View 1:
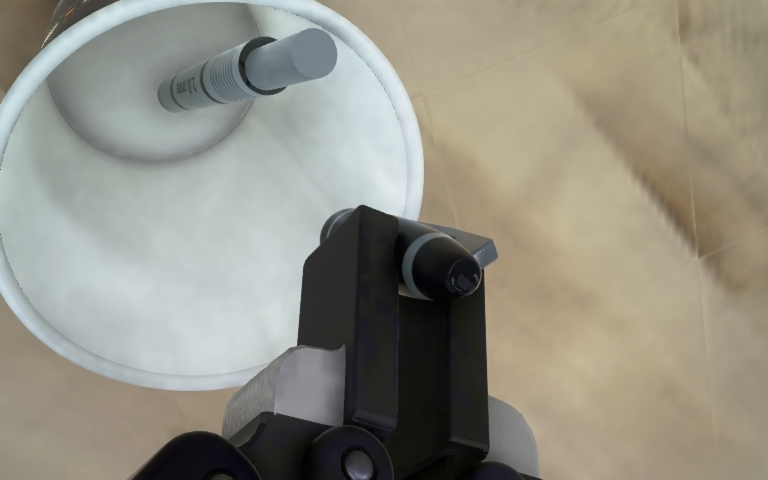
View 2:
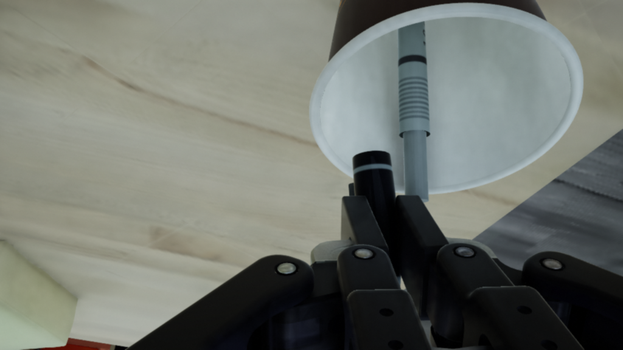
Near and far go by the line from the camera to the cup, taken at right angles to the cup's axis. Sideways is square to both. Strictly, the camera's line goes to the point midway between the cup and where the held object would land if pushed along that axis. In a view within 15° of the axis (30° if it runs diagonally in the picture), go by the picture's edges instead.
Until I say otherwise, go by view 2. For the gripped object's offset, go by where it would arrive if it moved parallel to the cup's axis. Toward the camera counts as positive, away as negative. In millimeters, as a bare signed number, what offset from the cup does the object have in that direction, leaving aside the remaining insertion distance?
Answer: -0.9
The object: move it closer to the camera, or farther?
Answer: Closer
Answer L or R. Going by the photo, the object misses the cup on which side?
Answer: L
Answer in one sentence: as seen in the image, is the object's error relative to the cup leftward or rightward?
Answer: Its error is leftward.
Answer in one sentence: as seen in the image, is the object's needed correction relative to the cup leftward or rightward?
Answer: Its needed correction is rightward.
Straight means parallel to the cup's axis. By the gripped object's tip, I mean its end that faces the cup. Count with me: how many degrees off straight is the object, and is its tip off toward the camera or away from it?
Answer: 20.9 degrees, toward the camera.
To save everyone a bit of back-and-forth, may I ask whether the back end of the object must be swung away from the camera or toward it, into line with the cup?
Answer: Toward
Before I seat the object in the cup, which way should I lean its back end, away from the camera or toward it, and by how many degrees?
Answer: Toward the camera, by 20.9 degrees.
